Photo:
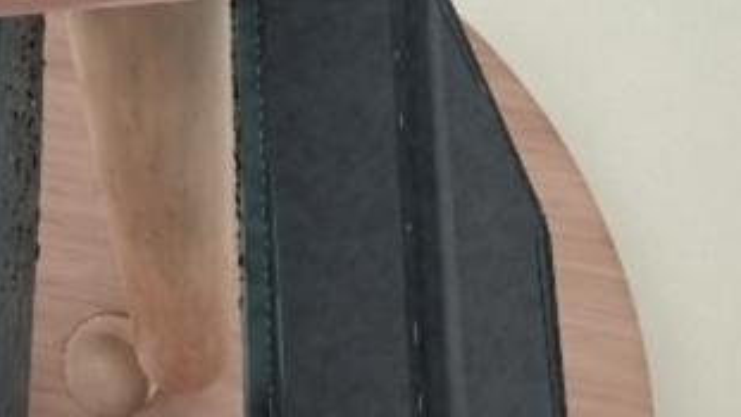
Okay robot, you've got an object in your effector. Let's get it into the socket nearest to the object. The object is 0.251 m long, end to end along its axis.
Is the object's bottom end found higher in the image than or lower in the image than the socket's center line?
Higher
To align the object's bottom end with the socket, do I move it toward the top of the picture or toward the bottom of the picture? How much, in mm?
Down, 1 mm
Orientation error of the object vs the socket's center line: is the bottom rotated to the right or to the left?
Right
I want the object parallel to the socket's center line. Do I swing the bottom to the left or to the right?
Left
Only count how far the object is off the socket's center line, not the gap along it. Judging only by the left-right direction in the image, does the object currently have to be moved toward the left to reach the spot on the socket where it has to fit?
Yes
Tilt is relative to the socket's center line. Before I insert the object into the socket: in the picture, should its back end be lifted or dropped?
Lifted
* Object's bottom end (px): (183, 346)
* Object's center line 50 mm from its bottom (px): (173, 249)
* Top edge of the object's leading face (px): (182, 297)
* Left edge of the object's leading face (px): (135, 346)
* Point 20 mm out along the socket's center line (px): (139, 324)
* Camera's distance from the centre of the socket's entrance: 26.7 cm
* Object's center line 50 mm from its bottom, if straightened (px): (270, 229)
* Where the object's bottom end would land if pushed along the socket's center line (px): (175, 357)
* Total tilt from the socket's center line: 12 degrees
